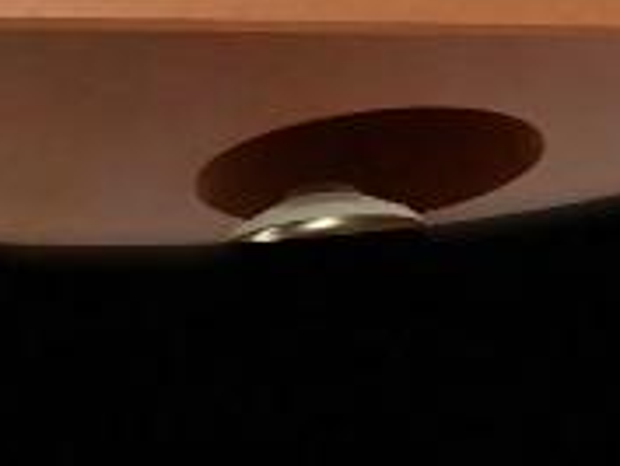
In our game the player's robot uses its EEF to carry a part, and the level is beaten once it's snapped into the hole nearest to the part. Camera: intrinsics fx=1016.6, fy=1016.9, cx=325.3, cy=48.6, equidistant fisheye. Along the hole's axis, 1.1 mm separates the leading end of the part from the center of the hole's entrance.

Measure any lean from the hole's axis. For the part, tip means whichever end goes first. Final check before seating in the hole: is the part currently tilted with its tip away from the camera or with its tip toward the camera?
It is tilted with its tip 3° toward the camera.
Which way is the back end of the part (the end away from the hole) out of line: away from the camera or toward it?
Away from the camera
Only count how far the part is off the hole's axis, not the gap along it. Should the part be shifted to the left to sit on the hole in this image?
No
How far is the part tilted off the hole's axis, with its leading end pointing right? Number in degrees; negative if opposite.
0
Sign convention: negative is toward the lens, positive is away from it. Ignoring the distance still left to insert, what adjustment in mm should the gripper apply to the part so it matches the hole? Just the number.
1.8
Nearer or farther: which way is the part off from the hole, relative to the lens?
Nearer
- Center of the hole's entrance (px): (370, 175)
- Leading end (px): (319, 186)
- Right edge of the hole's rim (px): (543, 153)
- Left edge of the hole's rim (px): (196, 195)
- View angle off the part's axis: 75°
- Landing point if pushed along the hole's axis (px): (318, 176)
